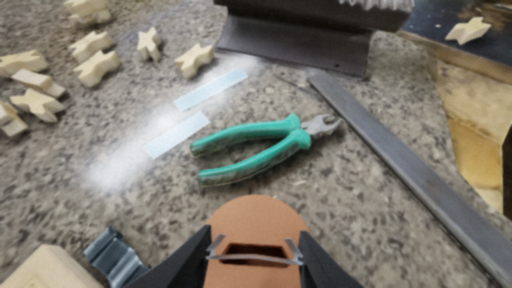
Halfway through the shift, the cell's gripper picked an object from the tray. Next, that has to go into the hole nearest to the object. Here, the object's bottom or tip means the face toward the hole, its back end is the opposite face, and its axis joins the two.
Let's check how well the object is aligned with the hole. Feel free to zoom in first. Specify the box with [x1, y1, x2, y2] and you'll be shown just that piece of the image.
[180, 138, 330, 288]
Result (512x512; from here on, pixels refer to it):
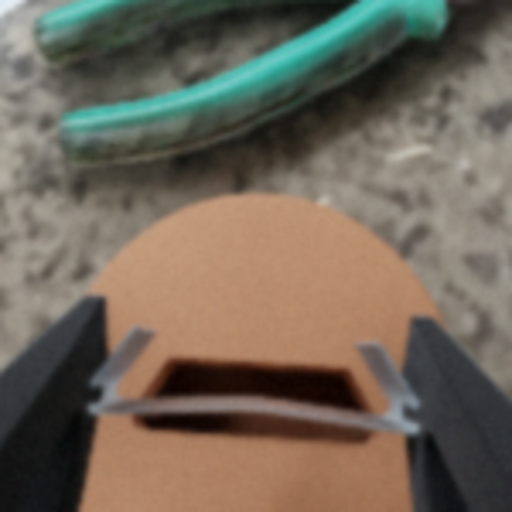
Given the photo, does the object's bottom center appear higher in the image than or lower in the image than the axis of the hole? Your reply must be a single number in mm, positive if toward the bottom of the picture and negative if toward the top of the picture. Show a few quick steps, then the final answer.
Bottom at (253, 373), hole at (256, 398)
Gap along the axis ≈ 24.9 mm
Pushed straight in, it lands at (256, 383)
Its miss has a component of 15.1 px toward the top of the picture
Scale that way ≈ 5.75 px/mm
Offset = 15.1 / 5.75 = 2.6 mm
=> -2.6
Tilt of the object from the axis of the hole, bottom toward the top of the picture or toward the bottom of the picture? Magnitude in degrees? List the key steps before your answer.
Bottom at (253, 373)
20 mm back along its center line: (254, 377)
If it were straight, that would be at (251, 362)
The difference has a component of 15.1 px toward the bottom of the picture
At about 7.83 px/mm, that's 15.1 / 7.83 = 1.9 mm
Its back end leans asin(1.9 / 20) = 5° that way, so its bottom points toward the top of the picture
=> 5 deg up
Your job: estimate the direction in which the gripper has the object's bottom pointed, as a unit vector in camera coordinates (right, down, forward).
[-0.01, 0.43, 0.90]
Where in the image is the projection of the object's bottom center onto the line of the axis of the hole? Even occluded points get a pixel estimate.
(254, 391)
